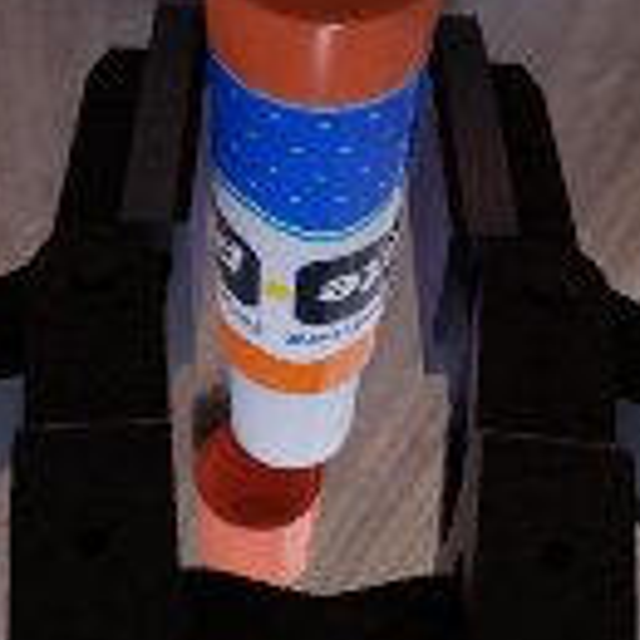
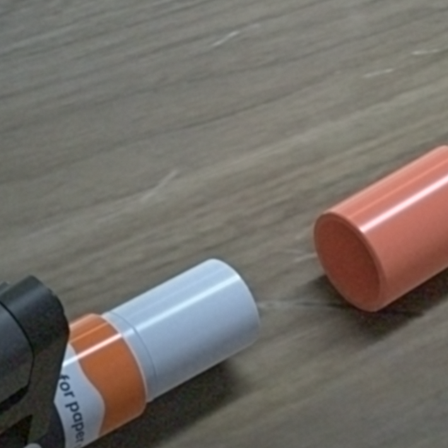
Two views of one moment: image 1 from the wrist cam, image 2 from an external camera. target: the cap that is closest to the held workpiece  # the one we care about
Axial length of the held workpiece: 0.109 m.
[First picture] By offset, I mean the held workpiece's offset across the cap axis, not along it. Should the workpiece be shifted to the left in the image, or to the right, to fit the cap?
It should be shifted to the left.
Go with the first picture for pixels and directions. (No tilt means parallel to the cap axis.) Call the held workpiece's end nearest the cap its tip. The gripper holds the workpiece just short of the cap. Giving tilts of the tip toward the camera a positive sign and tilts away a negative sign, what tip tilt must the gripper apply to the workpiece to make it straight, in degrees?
+3°
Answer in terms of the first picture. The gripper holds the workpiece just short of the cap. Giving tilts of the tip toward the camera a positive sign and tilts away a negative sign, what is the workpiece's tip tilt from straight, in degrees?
-3°
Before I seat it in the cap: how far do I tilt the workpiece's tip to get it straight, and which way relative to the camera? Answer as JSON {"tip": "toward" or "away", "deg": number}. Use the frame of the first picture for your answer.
{"tip": "toward", "deg": 3}
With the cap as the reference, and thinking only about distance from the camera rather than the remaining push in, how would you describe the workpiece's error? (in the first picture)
Closer to the camera than the target
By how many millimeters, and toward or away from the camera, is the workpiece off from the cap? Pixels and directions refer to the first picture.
2.6 mm toward the camera.
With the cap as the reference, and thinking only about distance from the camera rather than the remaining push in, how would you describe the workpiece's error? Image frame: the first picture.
Closer to the camera than the target
